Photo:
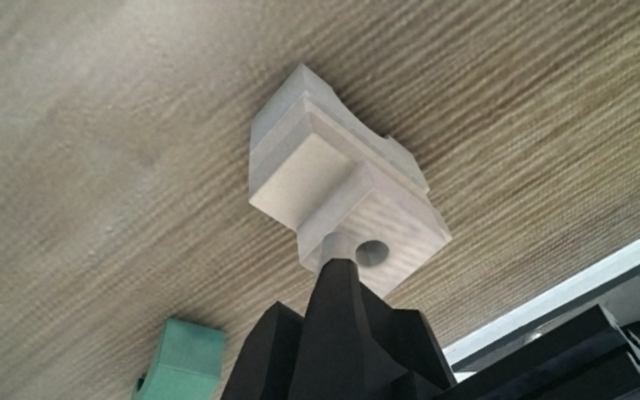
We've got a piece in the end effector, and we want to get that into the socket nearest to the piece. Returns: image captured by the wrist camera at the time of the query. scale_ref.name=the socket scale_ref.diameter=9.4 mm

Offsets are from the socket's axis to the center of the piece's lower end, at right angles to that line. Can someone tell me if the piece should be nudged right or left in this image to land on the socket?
It should be nudged right.

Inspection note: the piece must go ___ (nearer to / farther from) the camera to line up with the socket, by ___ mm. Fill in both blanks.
Farther from, 7.7 mm

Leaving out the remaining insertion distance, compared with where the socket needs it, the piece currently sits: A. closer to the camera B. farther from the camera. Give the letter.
A

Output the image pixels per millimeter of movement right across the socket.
3.7

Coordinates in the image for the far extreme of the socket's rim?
[374, 268]

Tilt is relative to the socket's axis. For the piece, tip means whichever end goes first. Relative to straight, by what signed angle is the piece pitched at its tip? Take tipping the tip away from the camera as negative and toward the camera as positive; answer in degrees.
-5°

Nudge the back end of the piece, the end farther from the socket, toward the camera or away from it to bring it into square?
Away from it

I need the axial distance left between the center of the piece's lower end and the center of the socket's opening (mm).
2.0 mm

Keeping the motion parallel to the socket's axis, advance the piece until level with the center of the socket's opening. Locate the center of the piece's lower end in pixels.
[337, 240]

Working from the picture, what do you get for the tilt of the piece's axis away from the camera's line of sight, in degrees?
36 degrees

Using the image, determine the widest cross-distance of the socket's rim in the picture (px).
35 px

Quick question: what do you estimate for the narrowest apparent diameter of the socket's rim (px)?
27 px

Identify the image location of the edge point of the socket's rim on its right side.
[389, 251]

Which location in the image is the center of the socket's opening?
[371, 255]

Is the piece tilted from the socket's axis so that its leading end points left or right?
Right

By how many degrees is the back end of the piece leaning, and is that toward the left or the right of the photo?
10°, toward the left.

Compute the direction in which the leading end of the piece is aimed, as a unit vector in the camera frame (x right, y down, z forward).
[0.09, -0.51, 0.86]

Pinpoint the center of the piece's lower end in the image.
[338, 245]

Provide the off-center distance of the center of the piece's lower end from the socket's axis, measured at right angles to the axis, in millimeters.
11.2 mm
